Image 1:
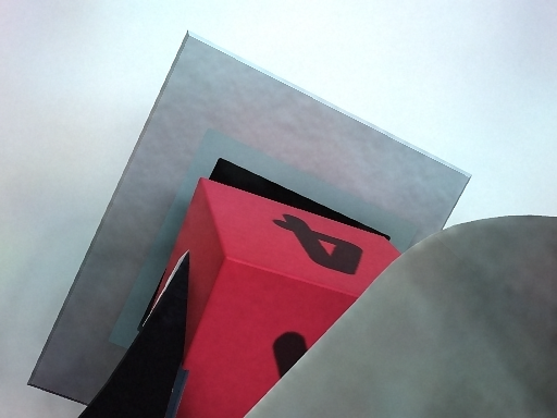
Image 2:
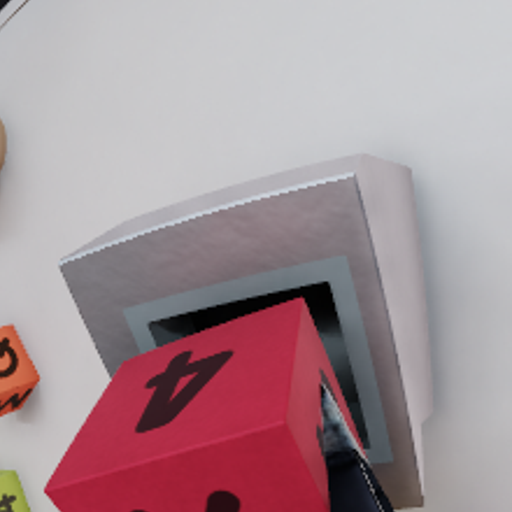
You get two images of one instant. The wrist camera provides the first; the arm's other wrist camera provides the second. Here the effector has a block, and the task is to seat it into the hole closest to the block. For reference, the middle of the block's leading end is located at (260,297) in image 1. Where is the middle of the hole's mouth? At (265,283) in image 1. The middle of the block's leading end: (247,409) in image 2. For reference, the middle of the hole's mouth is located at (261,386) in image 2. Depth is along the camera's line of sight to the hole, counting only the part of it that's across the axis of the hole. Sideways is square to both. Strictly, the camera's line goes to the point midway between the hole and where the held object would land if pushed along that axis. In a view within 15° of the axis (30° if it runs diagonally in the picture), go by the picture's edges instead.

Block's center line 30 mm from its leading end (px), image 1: (284,359)
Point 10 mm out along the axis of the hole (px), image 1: (269,297)
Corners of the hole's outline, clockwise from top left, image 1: (219,157), (391,237), (306,396), (136,330)
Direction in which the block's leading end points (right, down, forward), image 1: [-0.20, -0.30, 0.93]
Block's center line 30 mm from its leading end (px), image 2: (229,486)
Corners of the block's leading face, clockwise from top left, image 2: (122,360), (302,295), (367,457), (207,496)
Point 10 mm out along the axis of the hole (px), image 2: (253,405)
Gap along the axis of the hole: 9 mm
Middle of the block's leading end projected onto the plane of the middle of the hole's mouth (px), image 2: (255,391)
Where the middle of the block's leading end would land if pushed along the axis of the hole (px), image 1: (256,284)
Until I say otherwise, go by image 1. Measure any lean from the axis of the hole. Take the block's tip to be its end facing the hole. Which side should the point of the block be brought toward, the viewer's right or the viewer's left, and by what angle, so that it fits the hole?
The viewer's right, 2°
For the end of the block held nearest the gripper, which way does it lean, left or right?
right
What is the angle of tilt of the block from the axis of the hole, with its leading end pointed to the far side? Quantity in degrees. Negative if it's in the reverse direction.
-5
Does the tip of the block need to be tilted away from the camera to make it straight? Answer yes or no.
yes
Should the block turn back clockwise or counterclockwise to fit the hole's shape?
clockwise
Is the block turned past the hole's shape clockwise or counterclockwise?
counterclockwise
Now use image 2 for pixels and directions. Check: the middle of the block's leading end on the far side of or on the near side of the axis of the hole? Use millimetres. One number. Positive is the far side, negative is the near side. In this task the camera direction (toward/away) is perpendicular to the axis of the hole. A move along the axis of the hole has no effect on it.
2
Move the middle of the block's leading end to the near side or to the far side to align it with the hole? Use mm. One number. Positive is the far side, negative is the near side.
-2
